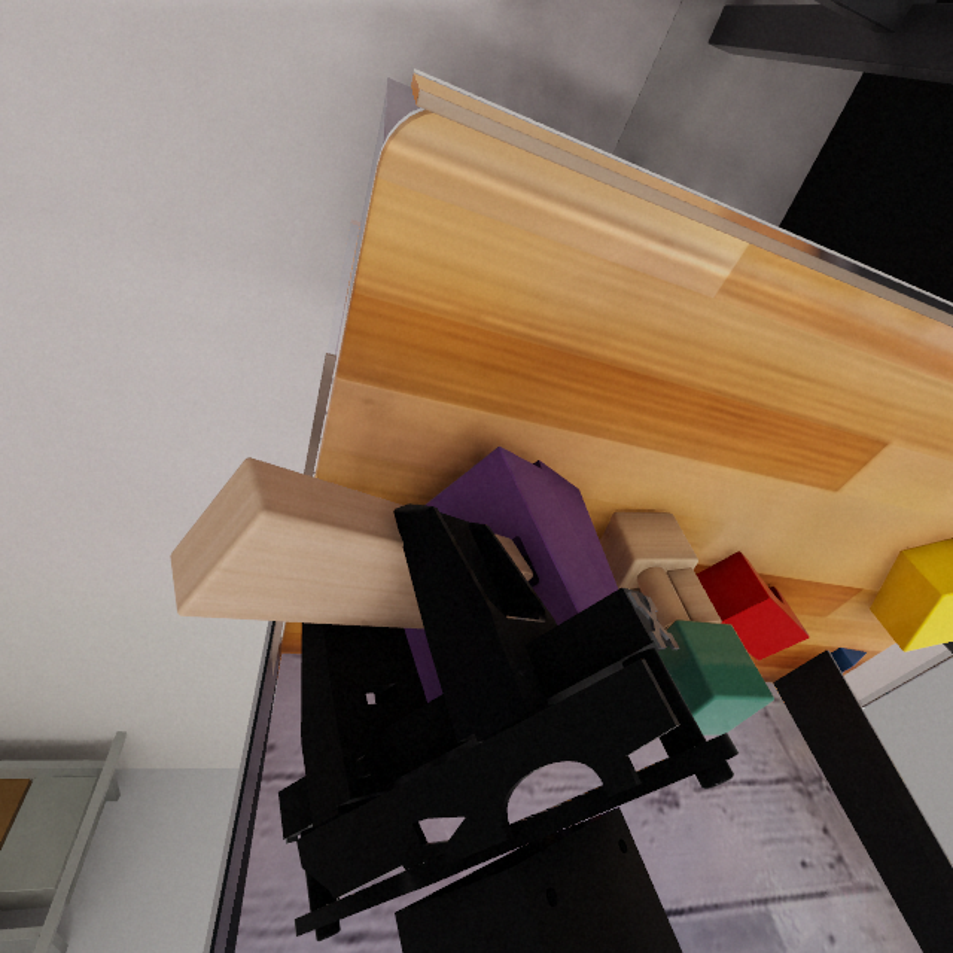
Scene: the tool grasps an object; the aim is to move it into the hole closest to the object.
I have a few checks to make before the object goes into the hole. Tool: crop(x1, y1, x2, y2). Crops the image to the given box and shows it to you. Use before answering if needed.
crop(50, 340, 550, 840)
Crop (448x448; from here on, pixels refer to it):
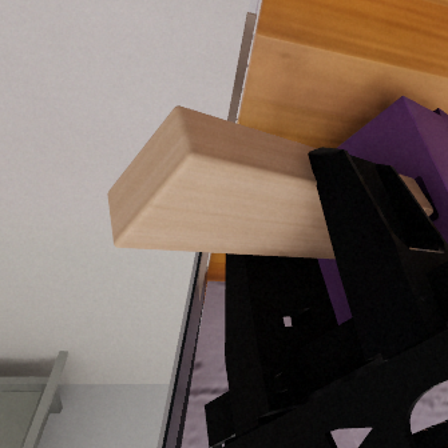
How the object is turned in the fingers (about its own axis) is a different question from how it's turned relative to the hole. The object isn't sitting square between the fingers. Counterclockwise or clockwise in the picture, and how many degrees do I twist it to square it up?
Clockwise, 8°
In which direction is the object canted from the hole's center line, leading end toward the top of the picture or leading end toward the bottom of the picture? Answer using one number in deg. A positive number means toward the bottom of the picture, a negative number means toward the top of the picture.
0
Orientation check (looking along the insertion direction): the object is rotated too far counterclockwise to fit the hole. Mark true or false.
True
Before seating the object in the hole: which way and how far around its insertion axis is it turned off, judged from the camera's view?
counterclockwise 9°
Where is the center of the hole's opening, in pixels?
(396, 217)
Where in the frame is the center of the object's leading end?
(395, 219)
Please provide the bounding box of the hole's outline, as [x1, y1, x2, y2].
[358, 174, 439, 259]
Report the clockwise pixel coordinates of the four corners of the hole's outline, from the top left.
(358, 217), (420, 174), (439, 217), (373, 259)
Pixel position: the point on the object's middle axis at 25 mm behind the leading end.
(349, 211)
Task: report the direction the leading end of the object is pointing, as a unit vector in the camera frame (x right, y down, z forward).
[0.59, 0.26, 0.76]
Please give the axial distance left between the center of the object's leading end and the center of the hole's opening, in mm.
0.6
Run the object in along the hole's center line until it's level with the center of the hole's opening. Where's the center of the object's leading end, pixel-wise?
(396, 220)
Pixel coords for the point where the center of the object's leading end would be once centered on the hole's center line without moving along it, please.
(395, 217)
